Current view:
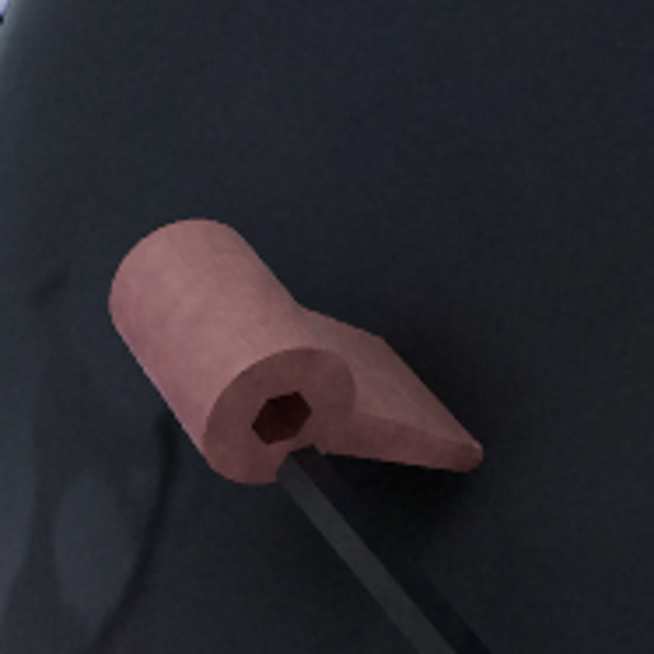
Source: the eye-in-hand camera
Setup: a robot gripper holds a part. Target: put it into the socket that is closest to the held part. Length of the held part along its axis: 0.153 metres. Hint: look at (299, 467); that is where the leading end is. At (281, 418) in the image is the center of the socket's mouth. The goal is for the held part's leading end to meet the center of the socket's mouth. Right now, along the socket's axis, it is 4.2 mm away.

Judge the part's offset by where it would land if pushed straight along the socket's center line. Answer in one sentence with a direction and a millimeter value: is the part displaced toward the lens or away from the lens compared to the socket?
It is displaced 2.4 mm away from the lens.

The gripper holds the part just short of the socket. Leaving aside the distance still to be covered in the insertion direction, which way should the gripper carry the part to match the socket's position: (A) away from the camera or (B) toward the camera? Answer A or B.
B

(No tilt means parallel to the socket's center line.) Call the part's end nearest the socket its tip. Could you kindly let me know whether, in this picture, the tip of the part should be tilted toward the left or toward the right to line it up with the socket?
The tip should be tilted toward the right.

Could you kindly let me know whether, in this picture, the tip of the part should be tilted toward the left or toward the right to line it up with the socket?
The tip should be tilted toward the right.

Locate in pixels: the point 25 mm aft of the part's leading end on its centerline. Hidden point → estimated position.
(440, 637)

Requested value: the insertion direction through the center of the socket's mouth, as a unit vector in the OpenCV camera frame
[-0.53, -0.67, 0.52]

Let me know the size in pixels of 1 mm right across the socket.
10.2

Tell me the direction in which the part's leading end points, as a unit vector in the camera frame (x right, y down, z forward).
[-0.56, -0.65, 0.51]

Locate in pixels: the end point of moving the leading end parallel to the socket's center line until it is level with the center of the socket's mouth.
(280, 440)
